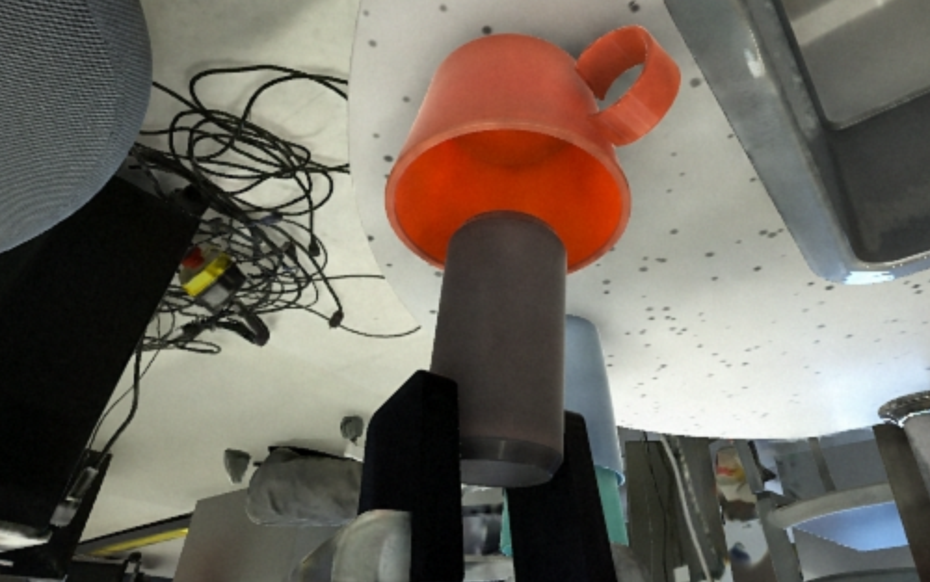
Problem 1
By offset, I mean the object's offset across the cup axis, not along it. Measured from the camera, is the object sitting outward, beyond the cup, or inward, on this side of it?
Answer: Outward
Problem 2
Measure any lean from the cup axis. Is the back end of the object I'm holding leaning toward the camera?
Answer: No.
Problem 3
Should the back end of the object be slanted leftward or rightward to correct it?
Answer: It should be slanted rightward.
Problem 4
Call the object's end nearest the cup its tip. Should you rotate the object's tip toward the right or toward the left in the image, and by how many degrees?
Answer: Toward the left, 2.7°
